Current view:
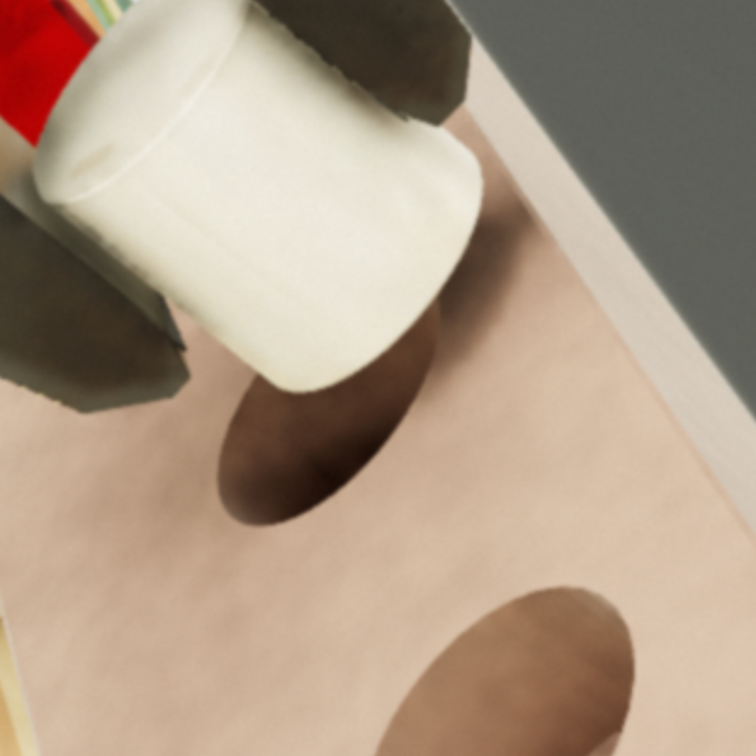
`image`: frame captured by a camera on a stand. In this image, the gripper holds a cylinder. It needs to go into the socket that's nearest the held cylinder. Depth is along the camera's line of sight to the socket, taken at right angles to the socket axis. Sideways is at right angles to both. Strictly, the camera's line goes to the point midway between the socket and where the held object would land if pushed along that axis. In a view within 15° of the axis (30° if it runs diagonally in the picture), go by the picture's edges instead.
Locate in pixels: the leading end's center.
[374, 269]
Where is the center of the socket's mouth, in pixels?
[326, 396]
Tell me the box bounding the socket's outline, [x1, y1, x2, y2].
[217, 270, 439, 526]
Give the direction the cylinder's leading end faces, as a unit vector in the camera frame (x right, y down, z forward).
[0.69, 0.57, 0.45]
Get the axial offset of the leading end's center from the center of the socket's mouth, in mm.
7 mm
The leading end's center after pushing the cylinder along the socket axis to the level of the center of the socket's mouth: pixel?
[425, 312]
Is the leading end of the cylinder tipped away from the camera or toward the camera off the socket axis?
toward
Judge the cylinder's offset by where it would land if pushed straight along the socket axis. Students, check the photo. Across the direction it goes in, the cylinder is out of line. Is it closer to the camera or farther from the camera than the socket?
Closer
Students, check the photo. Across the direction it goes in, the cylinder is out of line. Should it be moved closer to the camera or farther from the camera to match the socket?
Farther
